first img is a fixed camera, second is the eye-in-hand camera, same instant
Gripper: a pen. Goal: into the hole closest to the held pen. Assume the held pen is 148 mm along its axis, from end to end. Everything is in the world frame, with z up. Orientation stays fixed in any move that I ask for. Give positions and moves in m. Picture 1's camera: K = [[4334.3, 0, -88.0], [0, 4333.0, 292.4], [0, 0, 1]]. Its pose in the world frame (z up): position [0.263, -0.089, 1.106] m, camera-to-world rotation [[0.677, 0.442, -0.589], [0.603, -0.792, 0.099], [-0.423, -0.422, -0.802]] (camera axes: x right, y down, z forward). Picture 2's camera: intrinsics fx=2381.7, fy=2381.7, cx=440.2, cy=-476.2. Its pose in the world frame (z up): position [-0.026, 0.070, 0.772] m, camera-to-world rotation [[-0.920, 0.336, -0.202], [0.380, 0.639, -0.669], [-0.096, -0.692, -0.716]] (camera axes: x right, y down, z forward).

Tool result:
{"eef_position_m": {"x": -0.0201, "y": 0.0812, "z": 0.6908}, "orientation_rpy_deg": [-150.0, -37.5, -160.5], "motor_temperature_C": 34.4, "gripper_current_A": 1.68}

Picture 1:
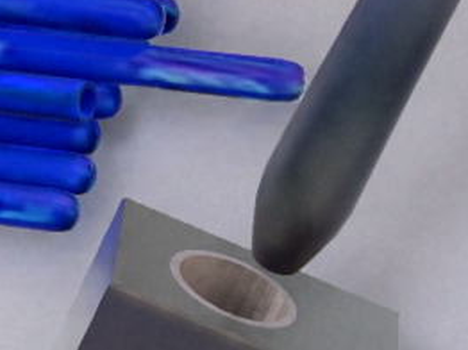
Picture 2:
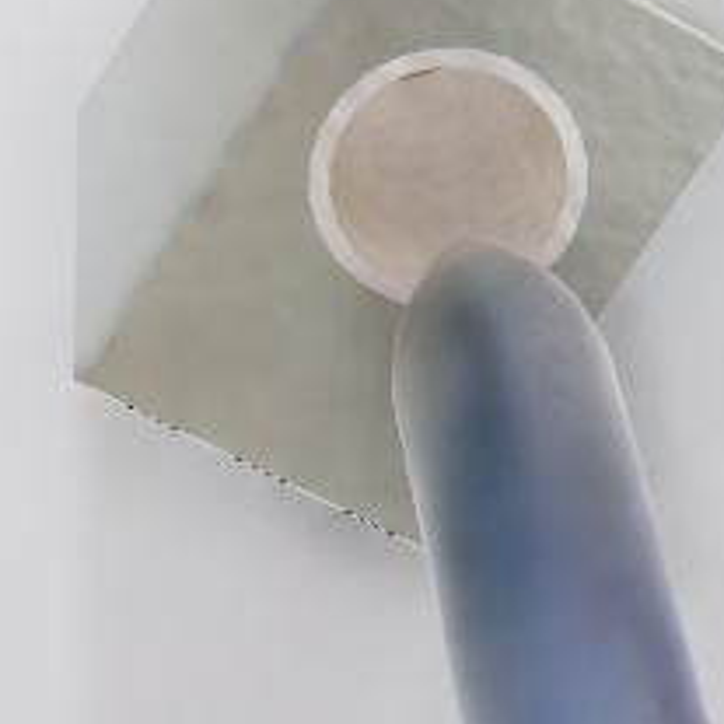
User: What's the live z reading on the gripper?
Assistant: 0.6908
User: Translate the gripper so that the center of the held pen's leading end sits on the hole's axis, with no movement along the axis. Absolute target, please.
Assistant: {"x": -0.0205, "y": 0.0784, "z": 0.6953}
